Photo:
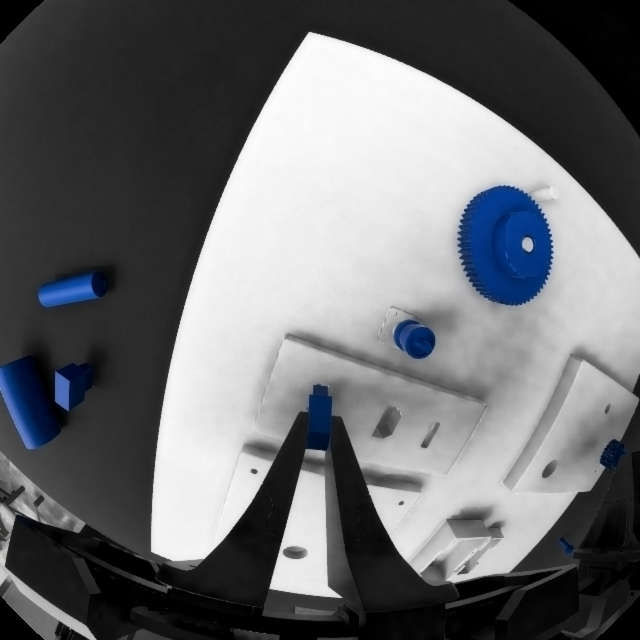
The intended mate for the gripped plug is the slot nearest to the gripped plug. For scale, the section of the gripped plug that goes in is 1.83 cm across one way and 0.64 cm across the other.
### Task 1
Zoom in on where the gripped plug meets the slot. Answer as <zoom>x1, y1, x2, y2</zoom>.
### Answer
<zoom>270, 350, 370, 450</zoom>
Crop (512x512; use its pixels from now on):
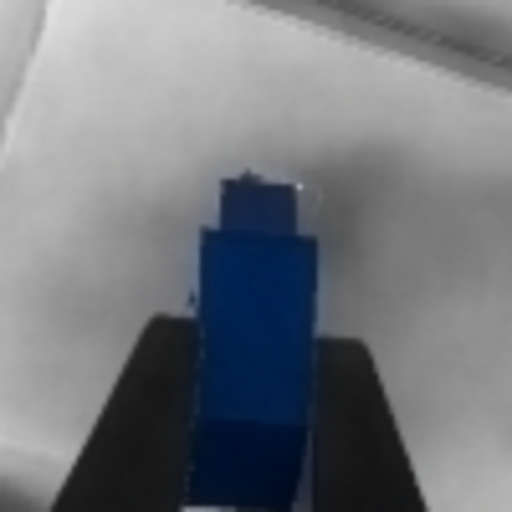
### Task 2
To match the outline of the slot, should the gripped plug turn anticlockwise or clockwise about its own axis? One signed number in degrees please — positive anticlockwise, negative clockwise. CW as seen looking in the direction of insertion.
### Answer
-15
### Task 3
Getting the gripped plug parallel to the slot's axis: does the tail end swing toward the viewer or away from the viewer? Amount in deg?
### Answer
Toward, 9°
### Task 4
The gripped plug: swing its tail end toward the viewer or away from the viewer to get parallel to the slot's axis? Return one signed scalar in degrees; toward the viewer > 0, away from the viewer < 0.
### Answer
9
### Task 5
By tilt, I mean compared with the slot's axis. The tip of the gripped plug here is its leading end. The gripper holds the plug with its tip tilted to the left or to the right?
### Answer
The tip is tilted to the right.
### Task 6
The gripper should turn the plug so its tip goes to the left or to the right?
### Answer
So the tip goes to the left.
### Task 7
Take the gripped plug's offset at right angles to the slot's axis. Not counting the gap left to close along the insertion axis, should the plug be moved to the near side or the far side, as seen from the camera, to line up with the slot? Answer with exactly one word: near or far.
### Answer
far
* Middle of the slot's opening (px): (244, 274)
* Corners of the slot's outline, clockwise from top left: (244, 169), (323, 195), (245, 372), (169, 349)
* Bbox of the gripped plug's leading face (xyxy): [203, 178, 296, 348]
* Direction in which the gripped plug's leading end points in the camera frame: [0.01, -0.34, 0.94]
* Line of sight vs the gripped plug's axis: 36°
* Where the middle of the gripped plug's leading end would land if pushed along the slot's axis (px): (246, 254)
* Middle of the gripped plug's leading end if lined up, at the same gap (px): (246, 286)
